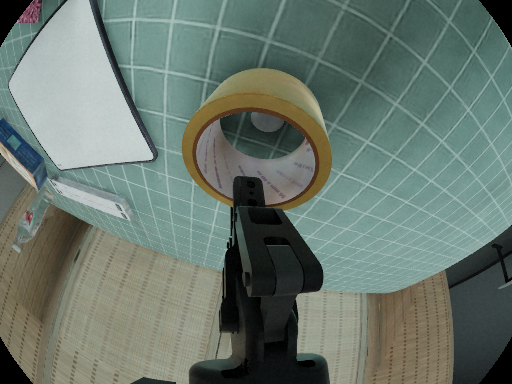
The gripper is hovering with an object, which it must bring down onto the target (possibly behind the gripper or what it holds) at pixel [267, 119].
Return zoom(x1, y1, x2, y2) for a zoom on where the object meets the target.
zoom(160, 30, 360, 230)
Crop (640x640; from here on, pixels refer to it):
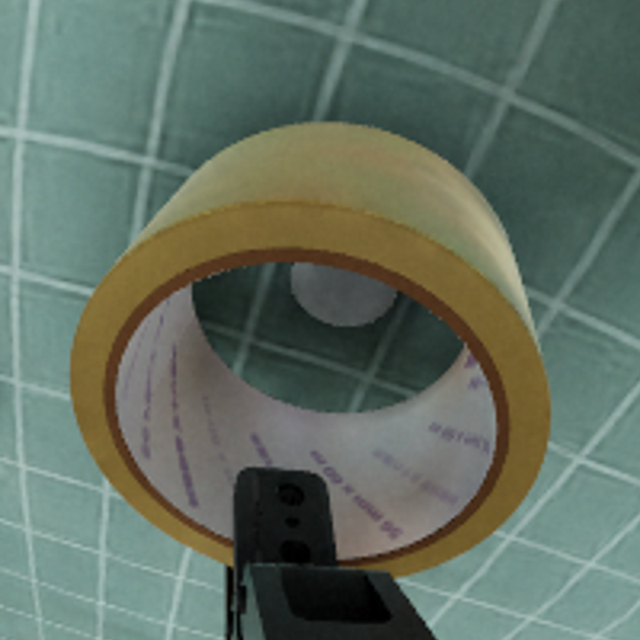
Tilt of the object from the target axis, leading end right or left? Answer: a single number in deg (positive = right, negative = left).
-0.3
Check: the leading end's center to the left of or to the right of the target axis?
left
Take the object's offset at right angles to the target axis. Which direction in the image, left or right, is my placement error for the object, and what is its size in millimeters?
Left, 2 mm
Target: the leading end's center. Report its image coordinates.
(331, 300)
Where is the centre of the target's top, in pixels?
(342, 285)
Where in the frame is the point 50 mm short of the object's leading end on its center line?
(303, 424)
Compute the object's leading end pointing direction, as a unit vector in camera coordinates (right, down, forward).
[0.14, -0.74, 0.66]
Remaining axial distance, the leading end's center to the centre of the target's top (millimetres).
8 mm
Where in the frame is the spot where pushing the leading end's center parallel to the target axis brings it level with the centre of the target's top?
(334, 285)
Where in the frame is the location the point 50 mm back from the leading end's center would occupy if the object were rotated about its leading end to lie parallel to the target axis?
(300, 429)
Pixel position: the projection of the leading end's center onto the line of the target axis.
(339, 300)
